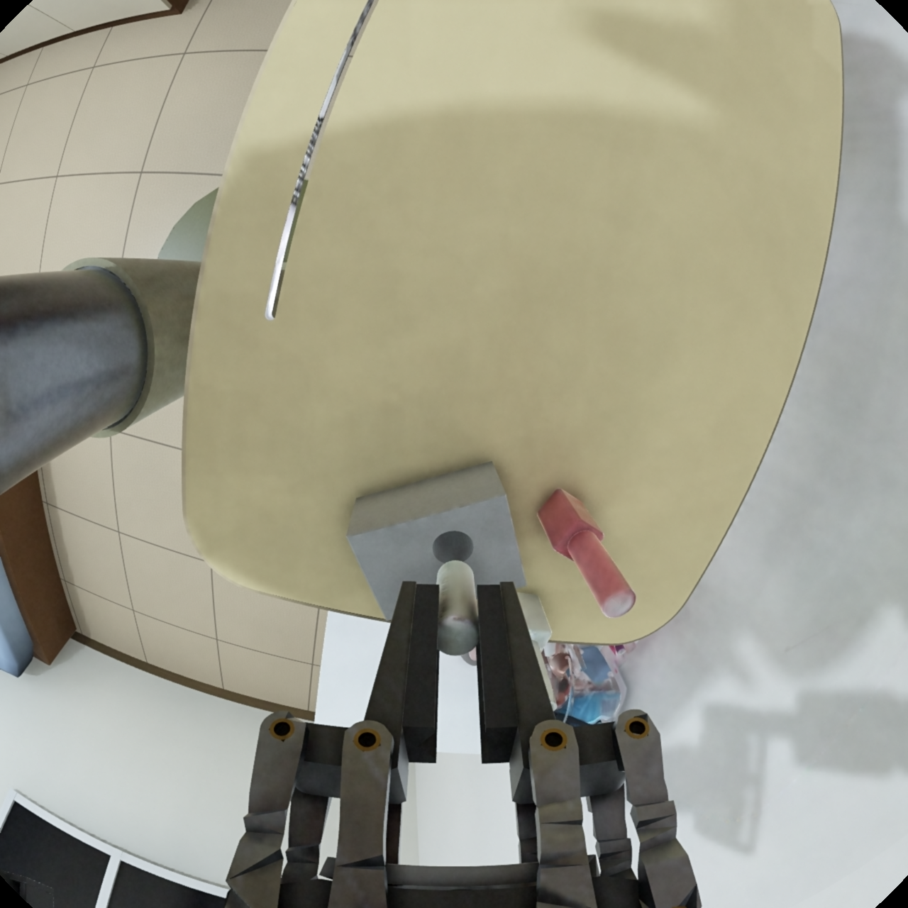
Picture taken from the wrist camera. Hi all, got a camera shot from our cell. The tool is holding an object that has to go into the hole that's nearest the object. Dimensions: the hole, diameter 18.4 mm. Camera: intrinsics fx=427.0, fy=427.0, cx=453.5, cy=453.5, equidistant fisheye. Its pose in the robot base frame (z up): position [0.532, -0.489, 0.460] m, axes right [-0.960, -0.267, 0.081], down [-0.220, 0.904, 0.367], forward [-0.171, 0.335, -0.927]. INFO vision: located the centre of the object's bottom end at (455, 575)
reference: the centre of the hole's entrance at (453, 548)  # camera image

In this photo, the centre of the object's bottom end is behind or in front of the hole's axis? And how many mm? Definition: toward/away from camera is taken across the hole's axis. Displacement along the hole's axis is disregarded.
Behind, 1 mm
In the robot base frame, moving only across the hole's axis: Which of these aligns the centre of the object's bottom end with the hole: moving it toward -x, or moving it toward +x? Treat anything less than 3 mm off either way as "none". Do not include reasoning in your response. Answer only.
none
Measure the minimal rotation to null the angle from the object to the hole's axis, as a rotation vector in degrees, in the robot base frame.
[-13, -7, 0]
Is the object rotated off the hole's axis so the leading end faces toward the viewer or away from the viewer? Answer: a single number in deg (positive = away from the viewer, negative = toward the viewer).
+14
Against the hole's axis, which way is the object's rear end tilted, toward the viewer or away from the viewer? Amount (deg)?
Toward, 14°
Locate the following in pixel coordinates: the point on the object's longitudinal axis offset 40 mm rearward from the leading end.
(458, 624)
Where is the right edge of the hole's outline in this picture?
(473, 545)
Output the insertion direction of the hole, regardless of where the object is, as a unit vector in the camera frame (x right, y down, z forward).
[-0.08, -0.37, 0.93]
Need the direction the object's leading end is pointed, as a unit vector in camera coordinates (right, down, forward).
[-0.02, -0.13, 0.99]
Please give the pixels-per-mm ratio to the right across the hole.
2.2
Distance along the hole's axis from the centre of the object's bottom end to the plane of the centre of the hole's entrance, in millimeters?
19 mm
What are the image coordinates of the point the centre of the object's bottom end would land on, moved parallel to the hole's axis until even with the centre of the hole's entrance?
(451, 549)
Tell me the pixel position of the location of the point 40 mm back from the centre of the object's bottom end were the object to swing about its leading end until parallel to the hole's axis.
(465, 647)
